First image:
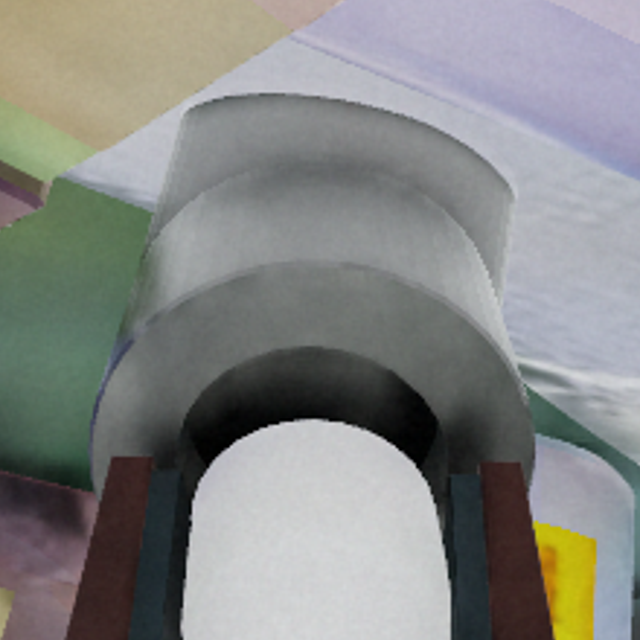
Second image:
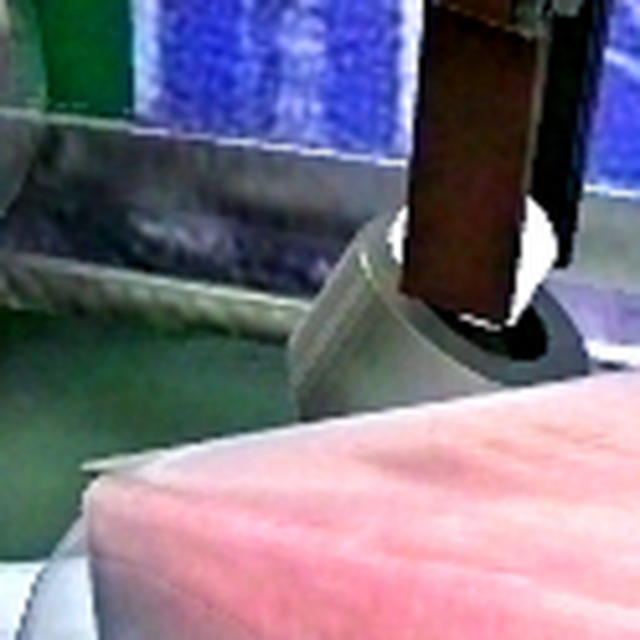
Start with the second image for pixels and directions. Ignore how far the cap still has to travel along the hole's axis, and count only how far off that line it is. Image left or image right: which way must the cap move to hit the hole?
Image right

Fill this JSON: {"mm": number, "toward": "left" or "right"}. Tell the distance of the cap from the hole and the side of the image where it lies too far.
{"mm": 7, "toward": "left"}

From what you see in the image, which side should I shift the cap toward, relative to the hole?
The right
